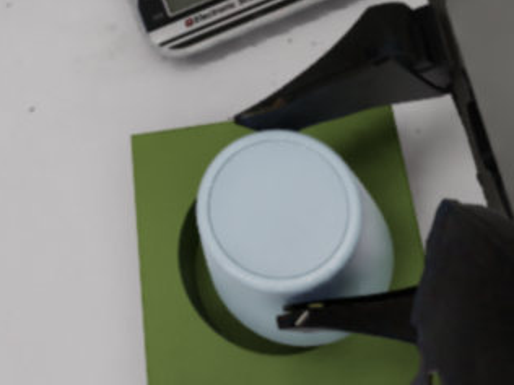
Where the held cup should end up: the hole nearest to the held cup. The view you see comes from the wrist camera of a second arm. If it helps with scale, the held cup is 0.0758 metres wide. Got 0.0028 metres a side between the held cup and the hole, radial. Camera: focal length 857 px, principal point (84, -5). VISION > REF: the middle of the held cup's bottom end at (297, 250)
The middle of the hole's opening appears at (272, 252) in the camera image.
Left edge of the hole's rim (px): (178, 258)
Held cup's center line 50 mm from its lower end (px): (285, 225)
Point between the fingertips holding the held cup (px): (264, 219)
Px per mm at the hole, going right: 2.4
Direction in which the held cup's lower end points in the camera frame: [0.30, 0.44, 0.85]
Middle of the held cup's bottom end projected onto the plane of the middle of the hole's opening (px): (297, 250)
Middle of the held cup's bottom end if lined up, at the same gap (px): (272, 252)
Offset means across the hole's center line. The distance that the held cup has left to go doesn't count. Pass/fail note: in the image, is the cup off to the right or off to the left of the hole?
Off to the right
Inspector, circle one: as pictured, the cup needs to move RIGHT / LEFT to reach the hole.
Left
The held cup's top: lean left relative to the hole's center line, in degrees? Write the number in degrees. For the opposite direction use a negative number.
-1
